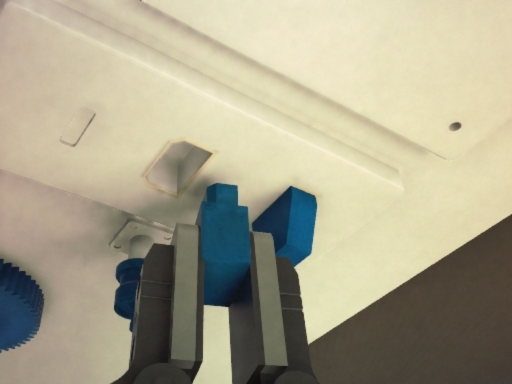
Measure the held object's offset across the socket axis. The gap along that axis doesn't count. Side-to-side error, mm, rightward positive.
11.0 mm
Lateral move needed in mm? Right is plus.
-11.0 mm
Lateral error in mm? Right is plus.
11.0 mm
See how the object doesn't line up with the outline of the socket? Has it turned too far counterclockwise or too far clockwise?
counterclockwise
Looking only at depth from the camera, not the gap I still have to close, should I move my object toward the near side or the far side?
Toward the near side.
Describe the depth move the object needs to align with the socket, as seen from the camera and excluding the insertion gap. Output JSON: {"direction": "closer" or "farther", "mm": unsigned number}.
{"direction": "closer", "mm": 6.9}
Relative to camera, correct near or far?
Near
